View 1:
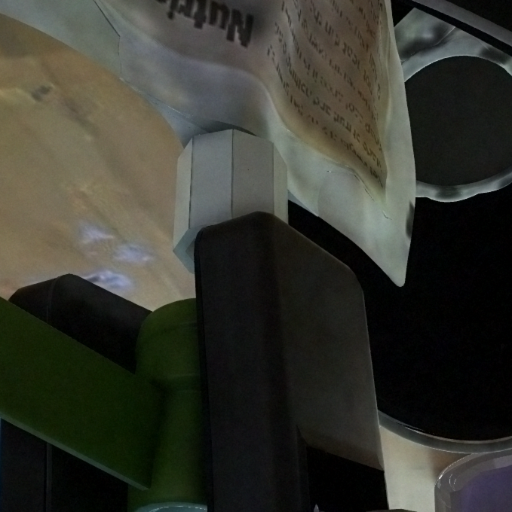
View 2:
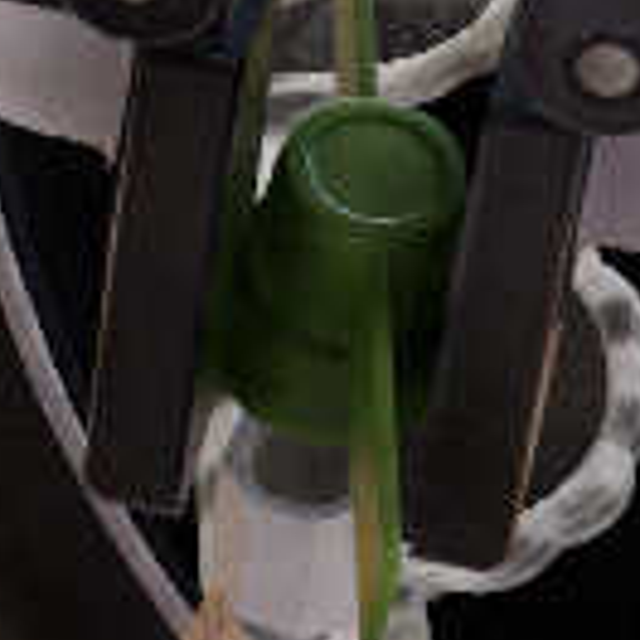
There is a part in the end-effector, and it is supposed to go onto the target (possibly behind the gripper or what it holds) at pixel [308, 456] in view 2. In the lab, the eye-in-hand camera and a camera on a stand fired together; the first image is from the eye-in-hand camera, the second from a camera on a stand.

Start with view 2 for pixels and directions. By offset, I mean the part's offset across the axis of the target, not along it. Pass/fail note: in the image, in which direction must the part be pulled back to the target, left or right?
Left

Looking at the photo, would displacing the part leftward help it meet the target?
Yes

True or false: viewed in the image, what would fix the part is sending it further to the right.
False

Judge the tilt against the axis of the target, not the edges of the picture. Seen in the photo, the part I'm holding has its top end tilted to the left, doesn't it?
No

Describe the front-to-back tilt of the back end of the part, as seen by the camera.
Leaning toward the camera

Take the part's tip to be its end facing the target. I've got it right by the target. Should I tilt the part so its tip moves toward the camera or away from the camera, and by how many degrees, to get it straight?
Tip toward the camera, 7°

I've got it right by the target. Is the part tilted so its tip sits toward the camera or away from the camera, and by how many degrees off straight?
Tip away from the camera, 7°
